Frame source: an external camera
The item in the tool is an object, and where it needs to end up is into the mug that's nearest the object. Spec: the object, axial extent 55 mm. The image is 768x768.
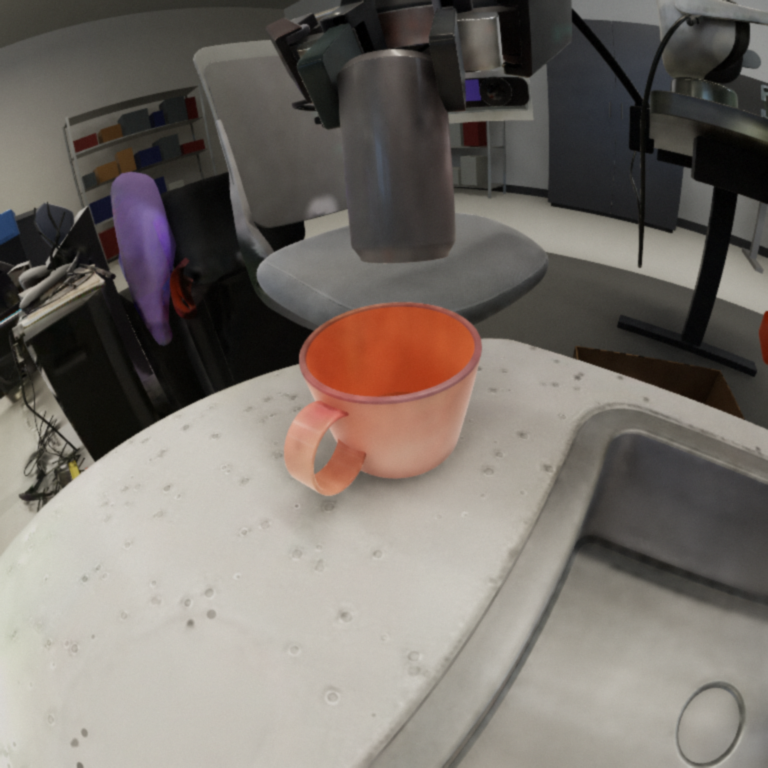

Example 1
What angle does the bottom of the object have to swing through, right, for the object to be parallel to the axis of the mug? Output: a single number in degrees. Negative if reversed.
1
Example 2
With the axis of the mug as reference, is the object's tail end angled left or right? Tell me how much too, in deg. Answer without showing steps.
Right, 1°
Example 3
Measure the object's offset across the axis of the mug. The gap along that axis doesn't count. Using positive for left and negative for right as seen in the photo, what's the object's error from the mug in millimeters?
-6.7 mm
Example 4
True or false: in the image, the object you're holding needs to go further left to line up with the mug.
True
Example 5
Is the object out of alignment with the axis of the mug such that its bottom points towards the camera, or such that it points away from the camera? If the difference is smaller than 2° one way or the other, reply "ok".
Towards
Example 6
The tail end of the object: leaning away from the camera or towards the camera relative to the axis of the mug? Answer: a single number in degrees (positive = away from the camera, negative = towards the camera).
11
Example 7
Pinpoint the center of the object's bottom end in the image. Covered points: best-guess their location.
[404, 256]
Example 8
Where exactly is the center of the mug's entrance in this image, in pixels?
[389, 341]
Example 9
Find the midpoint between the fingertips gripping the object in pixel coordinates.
[385, 93]
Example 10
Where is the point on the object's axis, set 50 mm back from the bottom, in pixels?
[390, 80]
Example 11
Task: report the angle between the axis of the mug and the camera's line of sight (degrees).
59°
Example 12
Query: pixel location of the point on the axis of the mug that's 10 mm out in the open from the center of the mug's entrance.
[385, 312]
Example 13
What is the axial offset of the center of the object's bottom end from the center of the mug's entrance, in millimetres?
27.3 mm
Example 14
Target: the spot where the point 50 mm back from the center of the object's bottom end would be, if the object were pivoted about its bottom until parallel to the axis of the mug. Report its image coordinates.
[386, 72]
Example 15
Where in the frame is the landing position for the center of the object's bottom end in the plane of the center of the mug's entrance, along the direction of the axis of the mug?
[411, 341]
